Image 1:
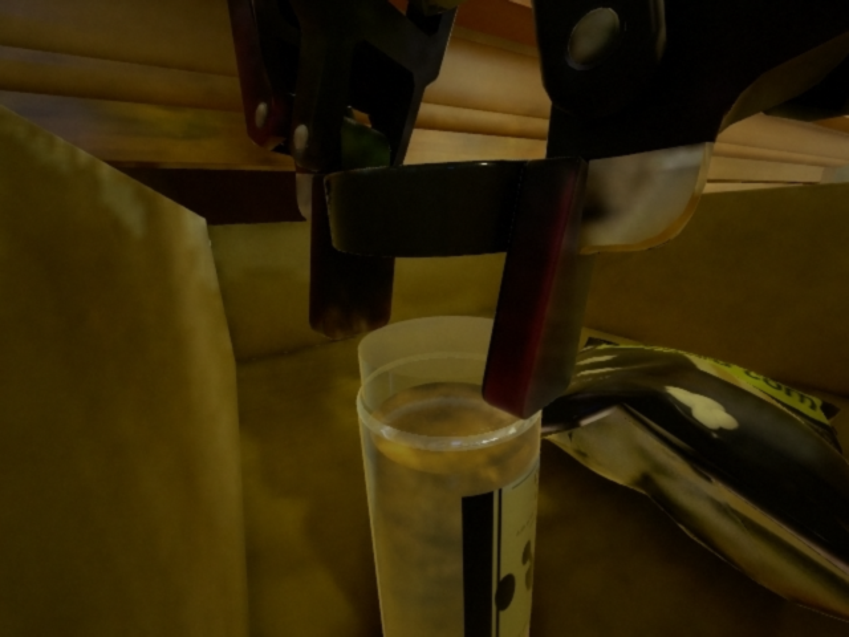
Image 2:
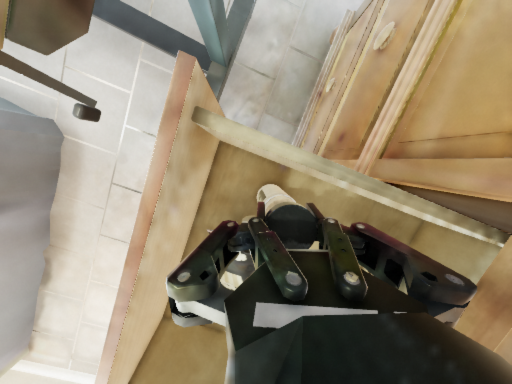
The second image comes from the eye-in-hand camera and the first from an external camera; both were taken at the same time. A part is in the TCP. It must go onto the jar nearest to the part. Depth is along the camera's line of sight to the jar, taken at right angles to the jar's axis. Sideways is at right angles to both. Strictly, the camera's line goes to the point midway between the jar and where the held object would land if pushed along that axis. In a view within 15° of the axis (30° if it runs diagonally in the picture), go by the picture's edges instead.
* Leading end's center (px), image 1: (444, 236)
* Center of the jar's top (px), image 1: (446, 338)
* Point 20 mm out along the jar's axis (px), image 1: (443, 248)
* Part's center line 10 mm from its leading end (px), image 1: (442, 184)
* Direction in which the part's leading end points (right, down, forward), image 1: [0.05, 0.93, 0.36]
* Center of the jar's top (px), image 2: (282, 217)
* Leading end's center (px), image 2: (287, 225)
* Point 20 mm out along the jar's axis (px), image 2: (287, 225)
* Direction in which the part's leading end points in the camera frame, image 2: [-0.01, -0.14, 0.99]
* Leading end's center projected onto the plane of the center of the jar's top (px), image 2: (282, 217)
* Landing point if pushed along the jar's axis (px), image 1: (446, 339)
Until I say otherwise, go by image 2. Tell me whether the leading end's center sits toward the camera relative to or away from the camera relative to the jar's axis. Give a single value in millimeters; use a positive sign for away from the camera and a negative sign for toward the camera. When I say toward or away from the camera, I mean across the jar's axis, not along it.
-0.4
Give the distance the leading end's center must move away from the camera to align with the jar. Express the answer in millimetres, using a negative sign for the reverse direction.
0.4
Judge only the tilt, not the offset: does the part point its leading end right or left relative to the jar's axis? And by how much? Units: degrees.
0 degrees
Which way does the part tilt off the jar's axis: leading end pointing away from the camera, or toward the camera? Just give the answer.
Away
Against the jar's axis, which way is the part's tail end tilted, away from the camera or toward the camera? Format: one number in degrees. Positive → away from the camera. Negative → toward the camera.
-4
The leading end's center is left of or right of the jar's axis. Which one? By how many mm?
Left, 0.2 mm
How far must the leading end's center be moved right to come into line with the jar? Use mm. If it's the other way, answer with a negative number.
0.2
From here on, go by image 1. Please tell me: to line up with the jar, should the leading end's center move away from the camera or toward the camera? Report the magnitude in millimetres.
Away, 0.4 mm
